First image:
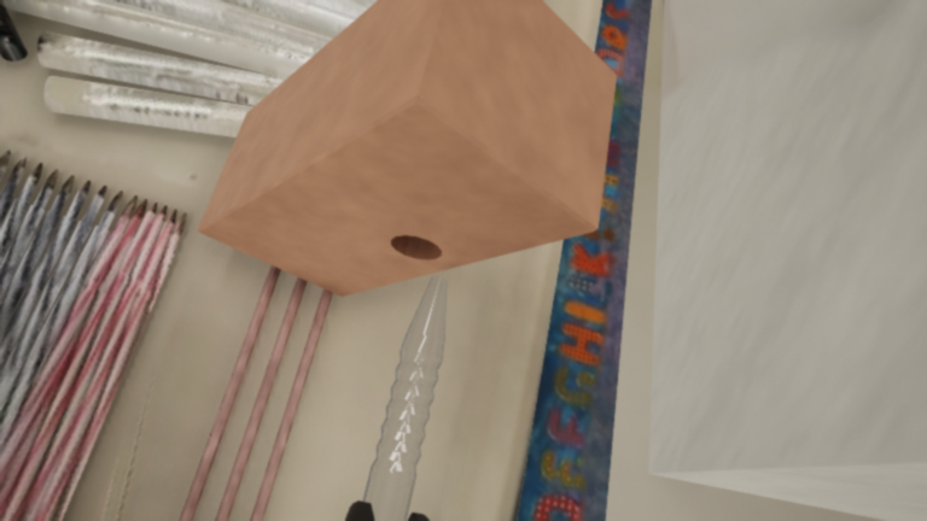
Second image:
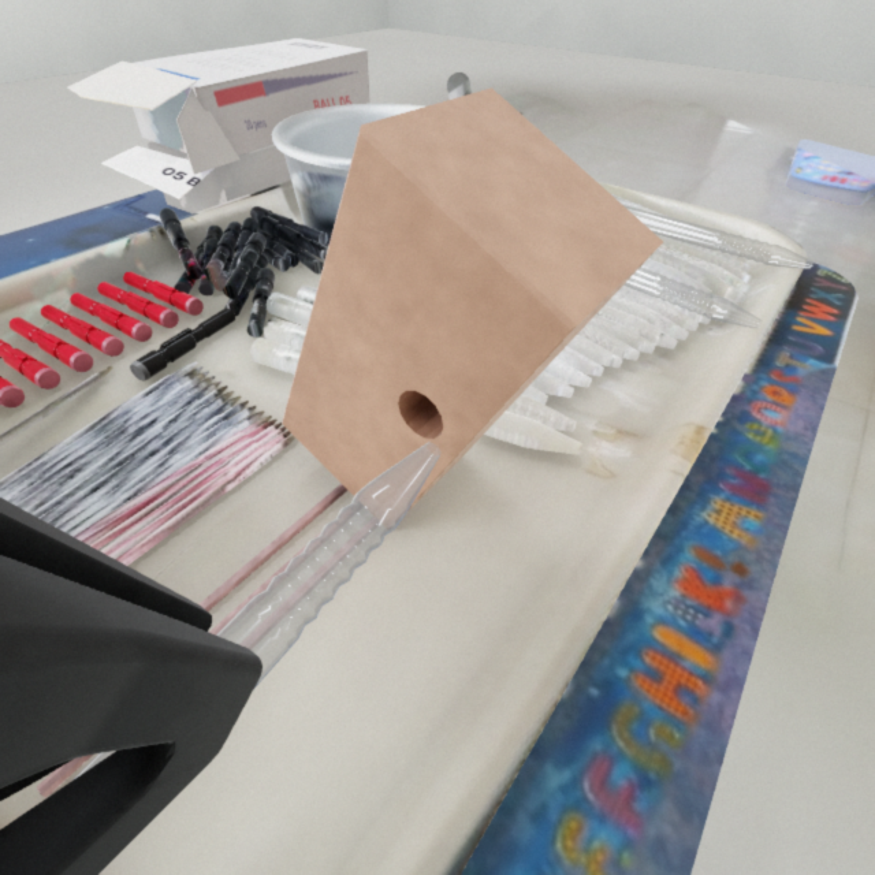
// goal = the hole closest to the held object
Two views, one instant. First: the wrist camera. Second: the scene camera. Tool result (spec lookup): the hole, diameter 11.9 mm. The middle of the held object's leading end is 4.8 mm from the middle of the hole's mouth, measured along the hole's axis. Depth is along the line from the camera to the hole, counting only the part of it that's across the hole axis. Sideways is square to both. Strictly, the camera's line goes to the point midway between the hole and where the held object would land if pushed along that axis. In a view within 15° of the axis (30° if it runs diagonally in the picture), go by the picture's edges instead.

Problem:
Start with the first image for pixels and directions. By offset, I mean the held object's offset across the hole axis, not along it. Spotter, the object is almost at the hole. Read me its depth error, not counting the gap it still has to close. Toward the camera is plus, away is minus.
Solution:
-2.9 mm
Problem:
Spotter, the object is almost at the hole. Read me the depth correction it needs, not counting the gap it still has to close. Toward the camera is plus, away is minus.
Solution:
+2.9 mm
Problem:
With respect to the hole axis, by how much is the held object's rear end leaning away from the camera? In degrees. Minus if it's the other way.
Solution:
5
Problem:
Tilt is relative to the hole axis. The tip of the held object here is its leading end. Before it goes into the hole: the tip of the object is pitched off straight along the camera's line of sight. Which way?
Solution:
Toward the lens
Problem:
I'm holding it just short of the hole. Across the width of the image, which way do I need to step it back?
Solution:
To the left.
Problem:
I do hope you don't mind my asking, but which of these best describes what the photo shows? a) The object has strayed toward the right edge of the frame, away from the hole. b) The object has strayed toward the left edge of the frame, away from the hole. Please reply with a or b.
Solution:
a
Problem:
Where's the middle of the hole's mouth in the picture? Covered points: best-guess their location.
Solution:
[416, 248]
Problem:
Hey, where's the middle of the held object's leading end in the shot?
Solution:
[439, 279]
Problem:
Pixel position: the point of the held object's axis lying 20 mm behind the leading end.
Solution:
[419, 366]
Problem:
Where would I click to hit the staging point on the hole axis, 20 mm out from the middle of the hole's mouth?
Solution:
[394, 332]
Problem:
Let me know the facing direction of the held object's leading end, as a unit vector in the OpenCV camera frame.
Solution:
[0.21, -0.93, 0.31]
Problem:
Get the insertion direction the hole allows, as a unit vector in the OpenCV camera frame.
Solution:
[0.20, -0.89, 0.40]
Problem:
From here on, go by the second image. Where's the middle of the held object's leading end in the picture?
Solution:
[433, 449]
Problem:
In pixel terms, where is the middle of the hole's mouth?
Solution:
[420, 415]
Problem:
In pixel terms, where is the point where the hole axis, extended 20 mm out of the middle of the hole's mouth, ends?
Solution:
[353, 471]
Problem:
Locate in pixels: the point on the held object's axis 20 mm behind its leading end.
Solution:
[368, 519]
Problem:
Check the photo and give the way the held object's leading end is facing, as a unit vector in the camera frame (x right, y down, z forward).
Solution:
[0.58, -0.62, 0.53]
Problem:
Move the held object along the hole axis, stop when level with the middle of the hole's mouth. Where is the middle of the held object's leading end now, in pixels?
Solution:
[447, 435]
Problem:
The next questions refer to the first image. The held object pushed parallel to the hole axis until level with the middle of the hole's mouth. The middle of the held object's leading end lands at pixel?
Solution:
[444, 260]
